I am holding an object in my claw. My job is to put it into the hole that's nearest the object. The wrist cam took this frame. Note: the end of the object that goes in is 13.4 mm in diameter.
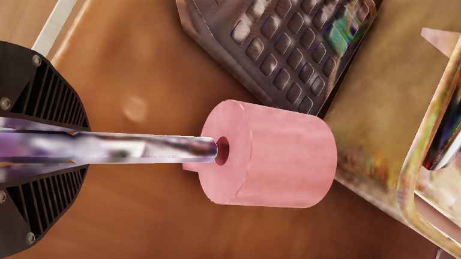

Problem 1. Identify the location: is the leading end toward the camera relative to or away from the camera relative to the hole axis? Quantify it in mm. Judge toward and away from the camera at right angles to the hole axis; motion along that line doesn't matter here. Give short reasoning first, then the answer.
Leading end at (213, 150), hole at (221, 151)
Gap along the axis ≈ 6.9 mm
Pushed straight in, it lands at (225, 151)
Its miss has a component of 3.7 px toward the camera
Scale that way ≈ 0.96 px/mm
Offset = 3.7 / 0.96 = 3.9 mm
Answer: toward, 3.9 mm

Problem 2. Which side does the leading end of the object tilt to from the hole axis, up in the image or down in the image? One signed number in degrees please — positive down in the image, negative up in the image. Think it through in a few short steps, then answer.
Leading end at (213, 150)
50 mm back along its center line: (118, 148)
If it were straight, that would be at (118, 138)
The difference has a component of 9.7 px down in the image
At about 2.2 px/mm, that's 9.7 / 2.2 = 4.4 mm
Its tail end leans asin(4.4 / 50) = 5° that way, so its leading end points up in the image
Answer: -5

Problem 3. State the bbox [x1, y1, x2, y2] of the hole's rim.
[214, 136, 229, 165]

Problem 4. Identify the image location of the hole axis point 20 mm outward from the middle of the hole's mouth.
(187, 147)

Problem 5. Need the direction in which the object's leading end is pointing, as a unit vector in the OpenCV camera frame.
[0.84, 0.04, 0.53]
